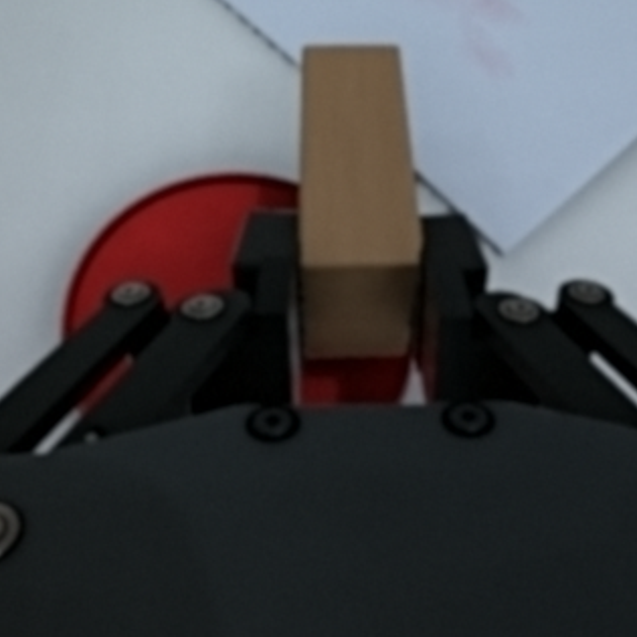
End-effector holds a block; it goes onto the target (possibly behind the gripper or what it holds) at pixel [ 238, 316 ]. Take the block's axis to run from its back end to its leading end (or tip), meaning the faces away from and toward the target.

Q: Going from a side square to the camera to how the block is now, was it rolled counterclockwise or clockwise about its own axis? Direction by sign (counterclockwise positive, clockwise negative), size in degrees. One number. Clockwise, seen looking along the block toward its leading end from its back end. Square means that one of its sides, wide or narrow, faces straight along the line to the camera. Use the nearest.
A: 4

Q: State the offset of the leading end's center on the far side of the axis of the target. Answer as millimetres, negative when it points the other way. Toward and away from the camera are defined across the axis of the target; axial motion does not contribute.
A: 17.0

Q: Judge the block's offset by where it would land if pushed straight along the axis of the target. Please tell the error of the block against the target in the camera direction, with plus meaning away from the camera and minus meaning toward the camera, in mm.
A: +17.0 mm

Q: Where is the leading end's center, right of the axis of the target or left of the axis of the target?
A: Right

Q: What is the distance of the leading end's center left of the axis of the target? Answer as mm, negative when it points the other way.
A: -17.2

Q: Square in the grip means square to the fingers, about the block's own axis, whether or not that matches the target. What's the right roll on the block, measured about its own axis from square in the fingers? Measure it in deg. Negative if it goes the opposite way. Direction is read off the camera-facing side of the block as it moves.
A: 1

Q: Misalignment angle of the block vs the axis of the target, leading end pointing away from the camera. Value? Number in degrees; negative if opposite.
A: -1

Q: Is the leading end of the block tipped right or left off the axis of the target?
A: Right

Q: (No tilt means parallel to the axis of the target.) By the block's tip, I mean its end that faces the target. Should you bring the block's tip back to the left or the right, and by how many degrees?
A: The left, 8°
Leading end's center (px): (351, 246)
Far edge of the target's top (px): (273, 175)
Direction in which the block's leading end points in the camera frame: [-0.03, 0.50, 0.87]
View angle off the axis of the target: 26°
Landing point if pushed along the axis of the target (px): (348, 255)
